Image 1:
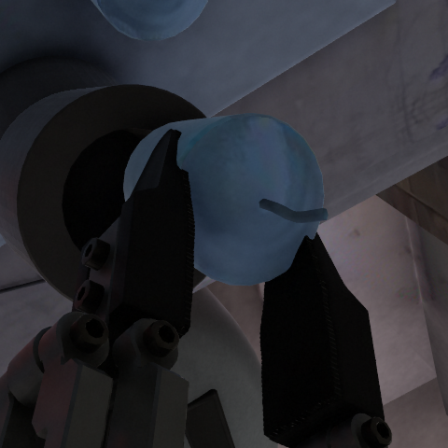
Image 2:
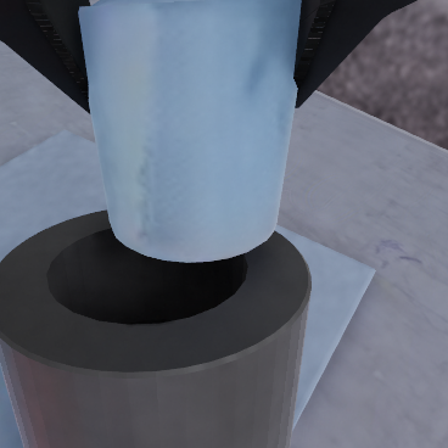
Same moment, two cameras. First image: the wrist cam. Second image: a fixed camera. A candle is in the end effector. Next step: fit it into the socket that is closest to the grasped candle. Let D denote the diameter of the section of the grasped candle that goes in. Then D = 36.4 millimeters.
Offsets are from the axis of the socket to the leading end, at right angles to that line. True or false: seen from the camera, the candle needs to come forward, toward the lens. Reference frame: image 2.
True

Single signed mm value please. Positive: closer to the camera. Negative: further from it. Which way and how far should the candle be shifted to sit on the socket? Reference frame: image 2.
8.5

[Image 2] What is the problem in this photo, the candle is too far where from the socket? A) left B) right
B

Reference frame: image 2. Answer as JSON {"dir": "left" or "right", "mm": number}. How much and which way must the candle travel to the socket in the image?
{"dir": "left", "mm": 9.5}
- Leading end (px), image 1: (181, 184)
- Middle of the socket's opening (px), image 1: (133, 201)
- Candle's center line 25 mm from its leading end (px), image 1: (221, 193)
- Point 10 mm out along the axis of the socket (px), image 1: (146, 205)
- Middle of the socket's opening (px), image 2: (146, 263)
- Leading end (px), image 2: (192, 225)
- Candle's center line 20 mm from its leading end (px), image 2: (191, 127)
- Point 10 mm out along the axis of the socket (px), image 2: (143, 216)
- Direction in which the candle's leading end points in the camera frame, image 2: [0.05, 0.87, 0.49]
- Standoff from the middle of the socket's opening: 3.7 mm
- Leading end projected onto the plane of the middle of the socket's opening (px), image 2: (192, 241)
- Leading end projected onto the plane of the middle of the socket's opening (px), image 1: (175, 183)
